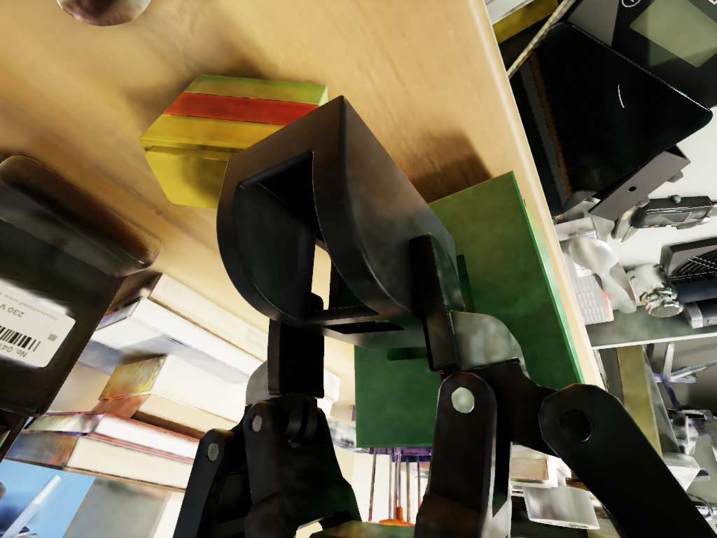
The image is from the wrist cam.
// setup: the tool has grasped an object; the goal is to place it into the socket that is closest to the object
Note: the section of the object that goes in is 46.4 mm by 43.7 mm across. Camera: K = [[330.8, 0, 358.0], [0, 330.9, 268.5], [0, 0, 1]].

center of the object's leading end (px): [410, 297]
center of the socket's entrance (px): [425, 309]
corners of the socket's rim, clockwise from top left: [381, 277], [463, 252], [483, 352], [387, 366]
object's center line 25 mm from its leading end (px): [382, 276]
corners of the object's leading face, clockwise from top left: [367, 262], [454, 238], [467, 344], [366, 355]
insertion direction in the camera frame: [0.55, 0.37, 0.75]
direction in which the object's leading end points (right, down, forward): [0.54, 0.38, 0.75]
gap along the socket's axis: 17.7 mm
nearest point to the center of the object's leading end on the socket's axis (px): [409, 298]
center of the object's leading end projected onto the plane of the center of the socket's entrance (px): [426, 309]
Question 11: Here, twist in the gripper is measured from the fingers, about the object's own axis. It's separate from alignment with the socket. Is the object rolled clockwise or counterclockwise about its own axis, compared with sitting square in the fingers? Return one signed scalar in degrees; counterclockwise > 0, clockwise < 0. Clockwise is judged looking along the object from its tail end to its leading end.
-4.7
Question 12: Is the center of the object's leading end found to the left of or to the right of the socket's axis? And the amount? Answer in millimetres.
0.6 mm right
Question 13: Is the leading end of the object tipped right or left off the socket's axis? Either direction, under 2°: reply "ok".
ok
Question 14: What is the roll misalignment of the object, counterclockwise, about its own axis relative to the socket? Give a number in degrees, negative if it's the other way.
-3.1
